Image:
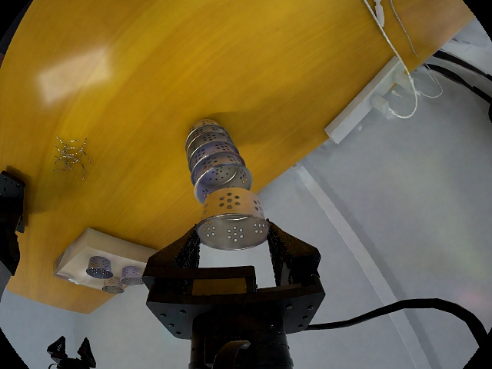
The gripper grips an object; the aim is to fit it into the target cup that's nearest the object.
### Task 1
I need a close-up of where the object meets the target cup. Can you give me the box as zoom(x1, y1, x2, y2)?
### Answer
zoom(150, 120, 280, 250)
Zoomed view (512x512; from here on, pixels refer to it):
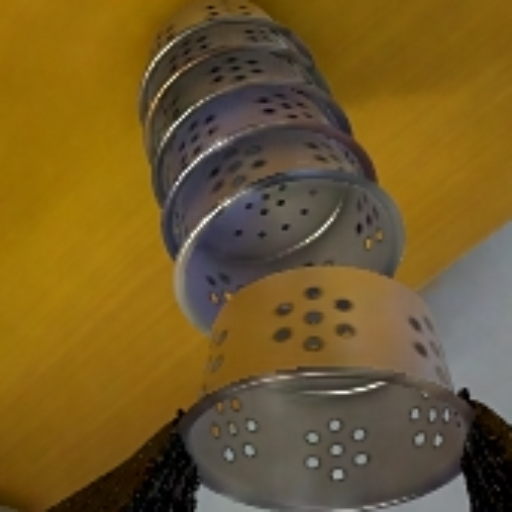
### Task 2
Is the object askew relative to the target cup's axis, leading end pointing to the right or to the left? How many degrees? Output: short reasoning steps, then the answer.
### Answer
Leading end at (324, 335)
30 mm back along its center line: (327, 434)
If it were straight, that would be at (360, 426)
The difference has a component of 33.6 px to the left
At about 4.09 px/mm, that's 33.6 / 4.09 = 8.2 mm
Its tail end leans asin(8.2 / 30) = 16° that way, so its leading end points to the right
=> 16 deg right
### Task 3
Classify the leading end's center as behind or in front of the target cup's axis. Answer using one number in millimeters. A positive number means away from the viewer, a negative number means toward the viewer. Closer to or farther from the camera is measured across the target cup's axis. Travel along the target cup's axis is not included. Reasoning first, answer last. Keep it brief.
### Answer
Leading end at (324, 335), target cup at (293, 268)
Gap along the axis ≈ 36.2 mm
Pushed straight in, it lands at (289, 244)
Its miss has a component of 23.4 px toward the viewer
Scale that way ≈ 2.28 px/mm
Offset = 23.4 / 2.28 = 10.3 mm
=> -10.3
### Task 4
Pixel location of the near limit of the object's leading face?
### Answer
(297, 264)
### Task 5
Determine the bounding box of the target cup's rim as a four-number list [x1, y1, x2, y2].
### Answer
[185, 180, 396, 341]
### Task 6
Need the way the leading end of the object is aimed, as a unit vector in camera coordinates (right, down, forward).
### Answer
[-0.07, -0.74, 0.67]
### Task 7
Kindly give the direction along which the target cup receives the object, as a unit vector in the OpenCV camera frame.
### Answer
[-0.34, -0.68, 0.66]
